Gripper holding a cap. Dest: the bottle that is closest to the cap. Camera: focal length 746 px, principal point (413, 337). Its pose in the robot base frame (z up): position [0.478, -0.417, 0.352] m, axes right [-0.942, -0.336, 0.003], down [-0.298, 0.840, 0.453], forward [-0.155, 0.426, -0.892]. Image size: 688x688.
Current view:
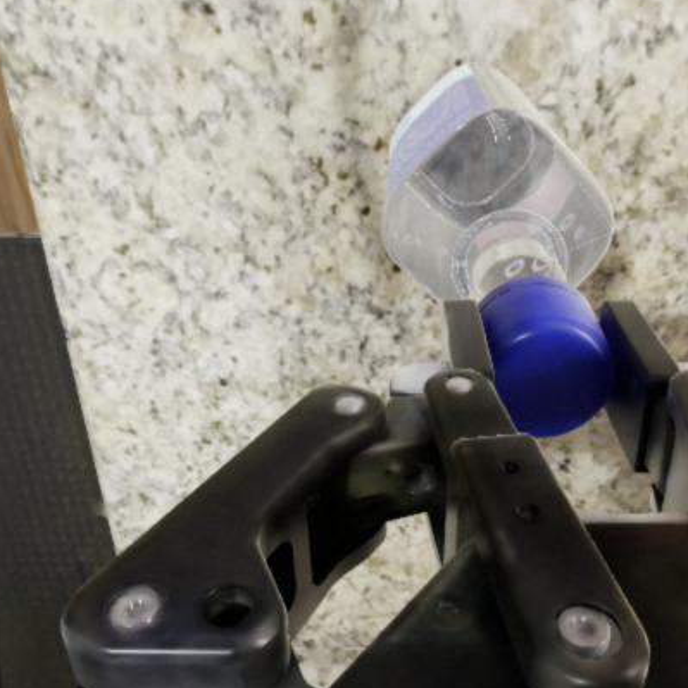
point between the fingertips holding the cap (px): (533, 337)
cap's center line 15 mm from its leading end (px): (540, 369)
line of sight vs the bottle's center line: 25 deg
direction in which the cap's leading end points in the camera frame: [-0.01, -0.49, 0.87]
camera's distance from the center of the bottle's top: 19.3 cm
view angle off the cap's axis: 31 deg
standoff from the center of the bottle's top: 18.9 mm
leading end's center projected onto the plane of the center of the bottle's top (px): (519, 301)

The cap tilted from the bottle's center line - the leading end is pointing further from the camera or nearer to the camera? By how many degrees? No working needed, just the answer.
nearer, 3 deg

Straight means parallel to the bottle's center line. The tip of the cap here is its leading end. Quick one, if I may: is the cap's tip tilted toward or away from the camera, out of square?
Toward

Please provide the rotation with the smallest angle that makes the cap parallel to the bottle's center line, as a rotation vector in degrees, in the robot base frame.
[2, 1, 0]

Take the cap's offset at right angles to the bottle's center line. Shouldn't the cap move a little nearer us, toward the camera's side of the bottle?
Yes

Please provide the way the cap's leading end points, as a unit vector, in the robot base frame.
[0.03, -0.04, -1.00]
